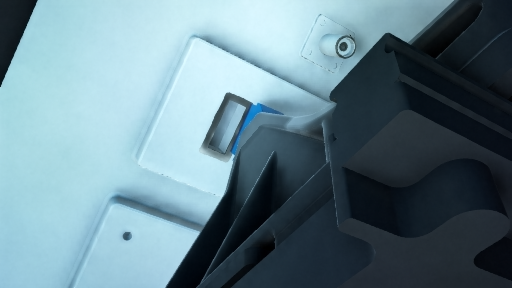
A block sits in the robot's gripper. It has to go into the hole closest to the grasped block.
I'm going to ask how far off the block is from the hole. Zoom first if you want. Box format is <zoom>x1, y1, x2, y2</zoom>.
<zoom>190, 60, 290, 160</zoom>
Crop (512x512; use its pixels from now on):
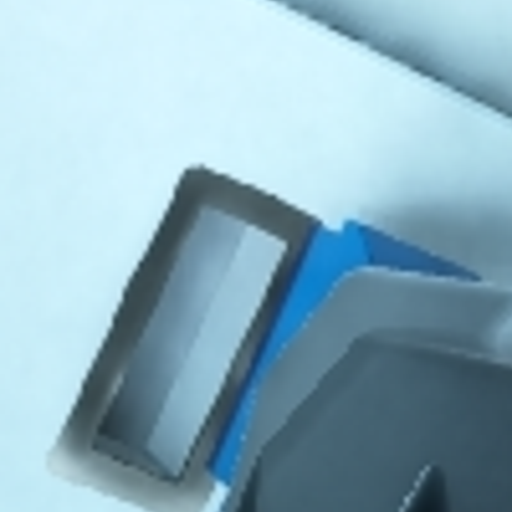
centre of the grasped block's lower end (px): (298, 361)
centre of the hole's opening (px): (191, 346)
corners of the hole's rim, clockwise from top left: (203, 202), (293, 244), (178, 486), (87, 448)
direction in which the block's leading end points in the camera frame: [-0.30, -0.23, 0.93]
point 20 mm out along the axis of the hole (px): (270, 407)
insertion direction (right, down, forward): [-0.31, -0.23, 0.92]
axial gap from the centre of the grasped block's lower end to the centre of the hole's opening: 12 mm
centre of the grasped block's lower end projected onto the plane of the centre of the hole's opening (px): (249, 326)
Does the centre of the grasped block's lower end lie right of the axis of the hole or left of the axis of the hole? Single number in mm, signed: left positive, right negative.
-4
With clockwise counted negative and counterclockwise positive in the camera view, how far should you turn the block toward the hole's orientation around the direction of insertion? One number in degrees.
-2°
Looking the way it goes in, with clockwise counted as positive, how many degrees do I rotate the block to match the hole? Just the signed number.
+2
